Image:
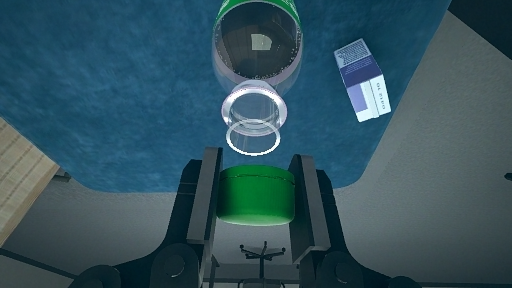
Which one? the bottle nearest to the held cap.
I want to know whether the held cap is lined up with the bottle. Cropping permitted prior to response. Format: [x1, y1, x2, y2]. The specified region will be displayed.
[200, 110, 350, 260]
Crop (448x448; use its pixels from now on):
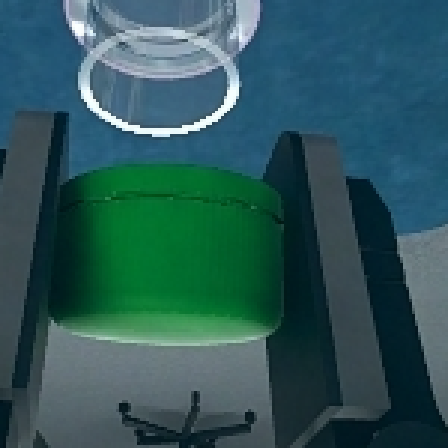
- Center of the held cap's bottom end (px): x=168, y=202
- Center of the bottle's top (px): x=158, y=86
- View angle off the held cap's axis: 72.6°
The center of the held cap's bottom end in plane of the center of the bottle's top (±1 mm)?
No
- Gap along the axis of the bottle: 19.9 mm
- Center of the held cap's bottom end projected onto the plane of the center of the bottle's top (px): x=172, y=93
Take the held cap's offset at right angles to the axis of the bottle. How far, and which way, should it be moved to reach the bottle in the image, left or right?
2.1 mm left
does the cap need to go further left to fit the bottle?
yes
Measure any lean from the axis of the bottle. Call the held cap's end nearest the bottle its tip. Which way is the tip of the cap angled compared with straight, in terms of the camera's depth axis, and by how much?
Toward the camera, 15.0°
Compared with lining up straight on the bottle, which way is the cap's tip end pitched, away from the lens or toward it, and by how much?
Toward the lens, 15.0°
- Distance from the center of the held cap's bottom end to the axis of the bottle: 2.6 mm
